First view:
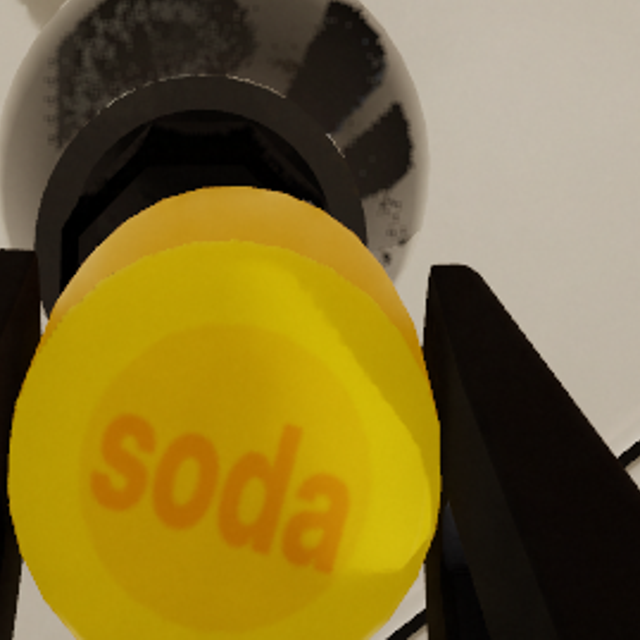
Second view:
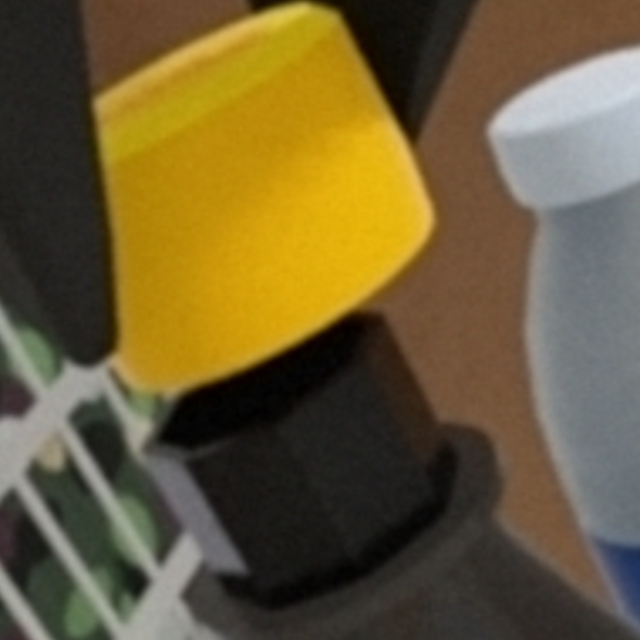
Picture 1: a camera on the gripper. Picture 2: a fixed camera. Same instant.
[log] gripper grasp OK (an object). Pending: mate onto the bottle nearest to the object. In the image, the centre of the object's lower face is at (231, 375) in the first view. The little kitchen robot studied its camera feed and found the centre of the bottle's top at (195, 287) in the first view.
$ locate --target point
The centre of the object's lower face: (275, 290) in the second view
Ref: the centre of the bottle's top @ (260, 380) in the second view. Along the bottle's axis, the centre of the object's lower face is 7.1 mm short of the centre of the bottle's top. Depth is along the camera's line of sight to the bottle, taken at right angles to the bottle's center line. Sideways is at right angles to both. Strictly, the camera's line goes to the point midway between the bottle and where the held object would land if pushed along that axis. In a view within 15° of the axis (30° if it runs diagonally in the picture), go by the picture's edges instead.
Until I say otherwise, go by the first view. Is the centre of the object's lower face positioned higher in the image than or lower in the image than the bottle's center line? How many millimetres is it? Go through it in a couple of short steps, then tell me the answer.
Leading end at (231, 375), bottle at (195, 287)
Gap along the axis ≈ 7.1 mm
Pushed straight on, it lands at (232, 348)
Its miss has a component of 61.4 px toward the bottom of the picture
Scale that way ≈ 13.12 px/mm
Offset = 61.4 / 13.12 = 4.7 mm
Answer: 4.7 mm lower
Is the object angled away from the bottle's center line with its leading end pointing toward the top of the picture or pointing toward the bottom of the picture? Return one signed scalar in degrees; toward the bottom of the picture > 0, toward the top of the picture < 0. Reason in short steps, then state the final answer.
Leading end at (231, 375)
10 mm back along its center line: (228, 423)
If it were straight, that would be at (230, 420)
The difference has a component of 2.4 px toward the bottom of the picture
At about 15.48 px/mm, that's 2.4 / 15.48 = 0.2 mm
Its tail end leans asin(0.2 / 10) = 1° that way, so its leading end points toward the top of the picture
Answer: -1
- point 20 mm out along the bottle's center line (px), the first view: (184, 361)
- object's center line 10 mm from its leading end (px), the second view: (217, 182)
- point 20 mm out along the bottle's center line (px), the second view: (146, 172)
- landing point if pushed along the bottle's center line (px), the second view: (314, 364)
